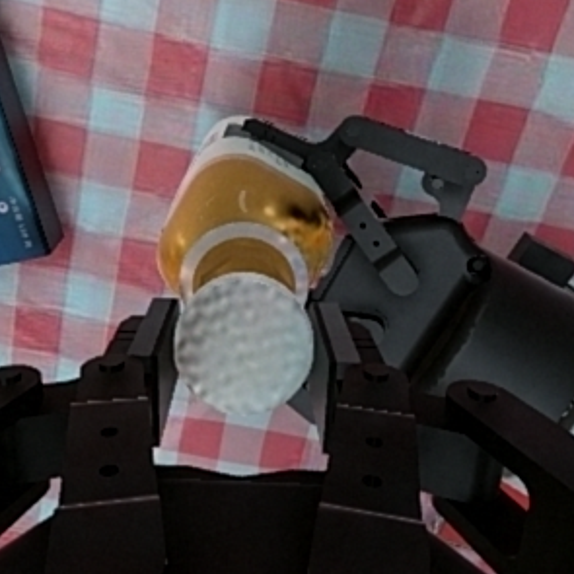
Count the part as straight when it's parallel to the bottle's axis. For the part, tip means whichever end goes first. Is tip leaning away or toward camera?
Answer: away
